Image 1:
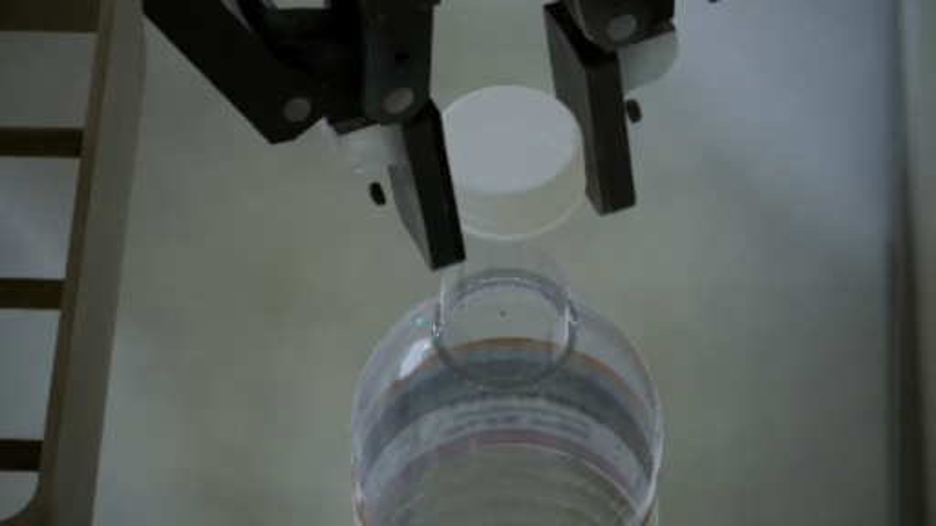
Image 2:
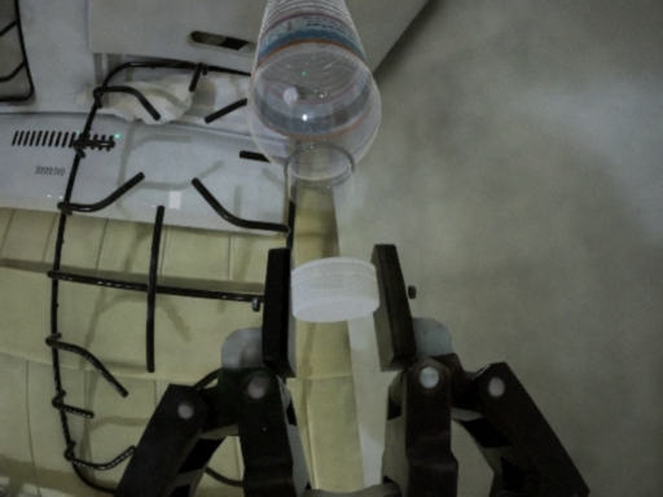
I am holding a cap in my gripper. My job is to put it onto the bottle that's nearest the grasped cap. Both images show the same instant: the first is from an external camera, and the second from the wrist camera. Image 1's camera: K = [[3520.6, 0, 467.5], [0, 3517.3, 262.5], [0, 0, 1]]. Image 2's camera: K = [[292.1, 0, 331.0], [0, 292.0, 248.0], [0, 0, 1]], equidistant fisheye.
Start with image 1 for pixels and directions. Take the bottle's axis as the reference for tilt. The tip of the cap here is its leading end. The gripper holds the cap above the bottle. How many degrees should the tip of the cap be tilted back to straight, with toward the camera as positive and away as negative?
-3°

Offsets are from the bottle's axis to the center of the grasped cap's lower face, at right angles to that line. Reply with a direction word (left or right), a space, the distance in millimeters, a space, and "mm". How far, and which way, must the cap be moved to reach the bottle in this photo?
left 0.7 mm

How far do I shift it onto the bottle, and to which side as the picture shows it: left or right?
0.7 mm to the left
